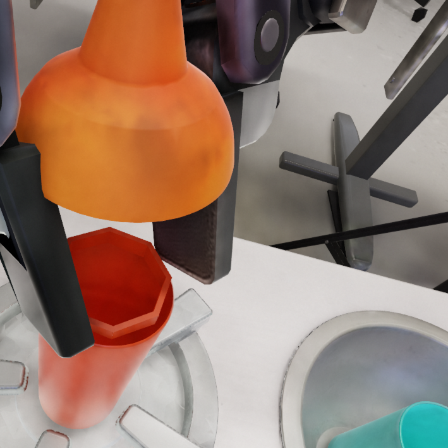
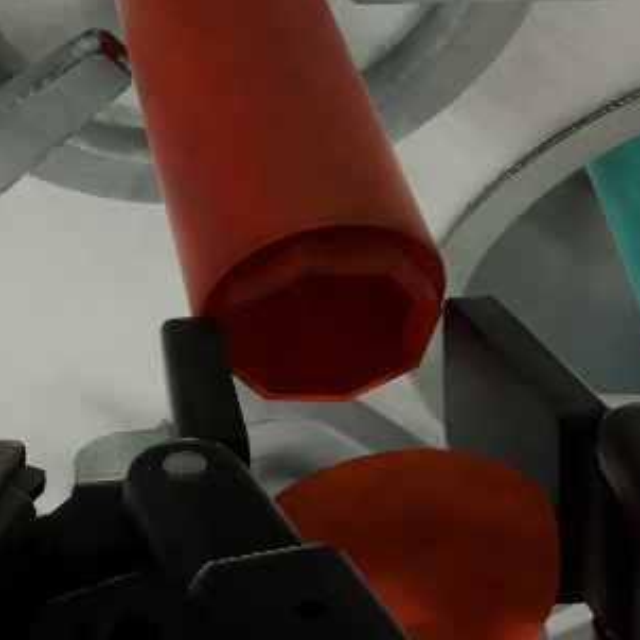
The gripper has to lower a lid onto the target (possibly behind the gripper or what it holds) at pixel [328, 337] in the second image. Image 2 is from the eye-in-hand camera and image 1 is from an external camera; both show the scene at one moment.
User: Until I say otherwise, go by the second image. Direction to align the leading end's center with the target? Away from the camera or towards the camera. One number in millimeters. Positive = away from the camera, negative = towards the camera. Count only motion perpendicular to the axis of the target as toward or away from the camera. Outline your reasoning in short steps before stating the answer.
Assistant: The second image: leading end at (391,551), target at (328,337)
The first image: leading end at (124,150), target at (111,274)
Let g be the gap along the axis, d the offset away from the second image's camera, and s the offset to the right in the second image
s ≈ 1.1 mm
In the second image it looks 23.8 mm out along the axis: 0.8 g + 0.61 d = 23.8
In the first image it looks 20.2 mm out along the axis: 0.56 g - 0.48 d + 0.67 s = 20.2
Solving: g = 32.1 mm, d = -3.1 mm
=> 3.1

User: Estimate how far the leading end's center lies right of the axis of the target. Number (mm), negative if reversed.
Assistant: 1.1

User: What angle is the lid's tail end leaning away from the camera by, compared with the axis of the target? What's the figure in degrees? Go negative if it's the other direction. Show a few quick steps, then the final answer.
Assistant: If it were straight, the lid would be seen about 62° from end-on
It's seen about 56° from end-on
Its tail end leans 62 - 56 = 6° towards the camera, so its leading end points away from the camera
=> -6
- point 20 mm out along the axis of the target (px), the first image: (122,216)
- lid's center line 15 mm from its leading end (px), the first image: (132,43)
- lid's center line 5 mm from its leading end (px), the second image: (402,592)
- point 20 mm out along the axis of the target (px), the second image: (361,471)
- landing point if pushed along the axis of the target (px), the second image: (333,322)
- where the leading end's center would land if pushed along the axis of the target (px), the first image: (106,264)
